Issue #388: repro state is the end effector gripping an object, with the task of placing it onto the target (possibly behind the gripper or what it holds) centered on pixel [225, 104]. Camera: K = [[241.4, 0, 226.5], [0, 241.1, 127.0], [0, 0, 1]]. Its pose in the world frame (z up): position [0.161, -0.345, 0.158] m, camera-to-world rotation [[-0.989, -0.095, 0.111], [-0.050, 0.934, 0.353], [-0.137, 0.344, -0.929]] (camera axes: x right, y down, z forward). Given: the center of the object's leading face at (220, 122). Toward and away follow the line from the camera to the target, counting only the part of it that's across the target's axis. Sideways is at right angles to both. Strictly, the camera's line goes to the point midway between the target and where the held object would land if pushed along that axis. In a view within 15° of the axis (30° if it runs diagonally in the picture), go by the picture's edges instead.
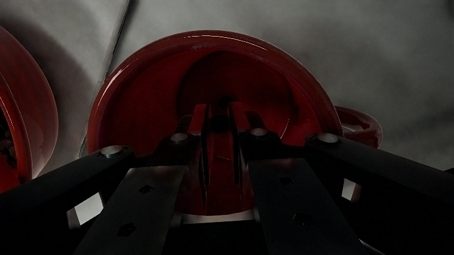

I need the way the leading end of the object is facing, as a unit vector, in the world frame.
[0.08, 0.17, -0.98]
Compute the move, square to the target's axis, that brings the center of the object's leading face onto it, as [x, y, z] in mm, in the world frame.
[2.3, 0.0, 0.0]
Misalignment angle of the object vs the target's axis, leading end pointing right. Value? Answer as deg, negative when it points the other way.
-0.3
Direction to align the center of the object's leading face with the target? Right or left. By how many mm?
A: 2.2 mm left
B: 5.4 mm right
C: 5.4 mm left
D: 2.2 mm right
A
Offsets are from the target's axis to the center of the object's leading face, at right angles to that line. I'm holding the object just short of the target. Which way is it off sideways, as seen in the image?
Right.
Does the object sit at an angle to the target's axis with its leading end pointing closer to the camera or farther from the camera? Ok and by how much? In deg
Can't tell exactly from this view: somewhere between 9.0° closer and 20.0° farther. I'd look again from closer, or from another side.
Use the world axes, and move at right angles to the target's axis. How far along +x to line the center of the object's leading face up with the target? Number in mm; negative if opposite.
2.3
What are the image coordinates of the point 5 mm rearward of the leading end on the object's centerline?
(220, 124)
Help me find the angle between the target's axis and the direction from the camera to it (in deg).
16.9°
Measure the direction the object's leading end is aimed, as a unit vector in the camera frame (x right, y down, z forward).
[0.05, -0.18, 0.98]
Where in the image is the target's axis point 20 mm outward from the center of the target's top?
(220, 113)
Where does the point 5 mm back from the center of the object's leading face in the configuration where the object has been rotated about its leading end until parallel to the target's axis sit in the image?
(219, 126)
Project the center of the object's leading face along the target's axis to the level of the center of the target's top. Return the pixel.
(229, 104)
